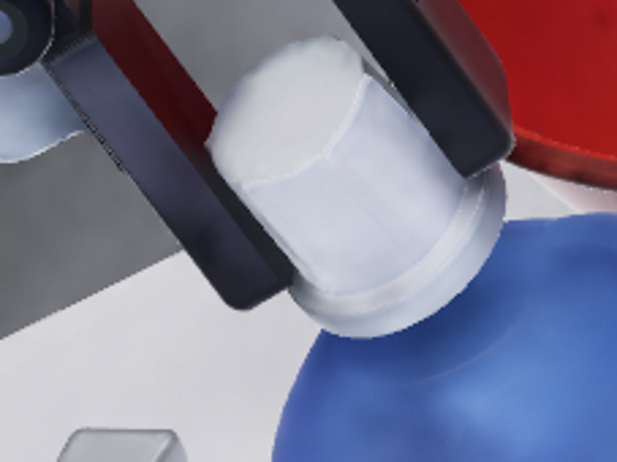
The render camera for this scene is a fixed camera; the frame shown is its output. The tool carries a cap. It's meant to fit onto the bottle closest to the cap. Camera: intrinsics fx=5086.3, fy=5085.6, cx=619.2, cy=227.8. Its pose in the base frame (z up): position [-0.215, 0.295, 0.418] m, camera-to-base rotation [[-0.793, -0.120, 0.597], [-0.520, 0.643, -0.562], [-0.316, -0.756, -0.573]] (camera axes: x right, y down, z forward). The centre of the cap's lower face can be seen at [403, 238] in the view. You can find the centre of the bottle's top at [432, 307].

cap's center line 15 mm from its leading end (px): [329, 157]
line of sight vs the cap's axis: 49.9°
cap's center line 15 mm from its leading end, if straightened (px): [355, 130]
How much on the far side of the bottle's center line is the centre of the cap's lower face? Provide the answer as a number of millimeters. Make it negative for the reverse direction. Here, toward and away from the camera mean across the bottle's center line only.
-2
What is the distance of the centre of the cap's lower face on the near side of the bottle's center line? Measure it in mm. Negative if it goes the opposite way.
2
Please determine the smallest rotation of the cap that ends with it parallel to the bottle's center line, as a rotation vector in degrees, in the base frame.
[15, -3, 0]
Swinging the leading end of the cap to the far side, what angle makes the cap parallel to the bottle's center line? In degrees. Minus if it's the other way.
-7.5
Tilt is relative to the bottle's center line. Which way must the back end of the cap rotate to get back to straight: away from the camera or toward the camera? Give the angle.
Away from the camera, 7.5°
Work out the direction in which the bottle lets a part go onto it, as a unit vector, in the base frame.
[0.00, 0.00, -1.00]
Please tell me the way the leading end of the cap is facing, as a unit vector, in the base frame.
[-0.06, -0.26, -0.96]
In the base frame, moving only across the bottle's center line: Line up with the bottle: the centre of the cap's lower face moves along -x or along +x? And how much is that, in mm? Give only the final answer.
2 mm +x
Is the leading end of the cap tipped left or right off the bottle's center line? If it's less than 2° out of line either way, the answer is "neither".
right
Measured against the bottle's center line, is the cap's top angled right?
no
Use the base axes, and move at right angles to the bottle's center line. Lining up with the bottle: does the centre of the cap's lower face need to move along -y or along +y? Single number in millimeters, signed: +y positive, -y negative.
-1
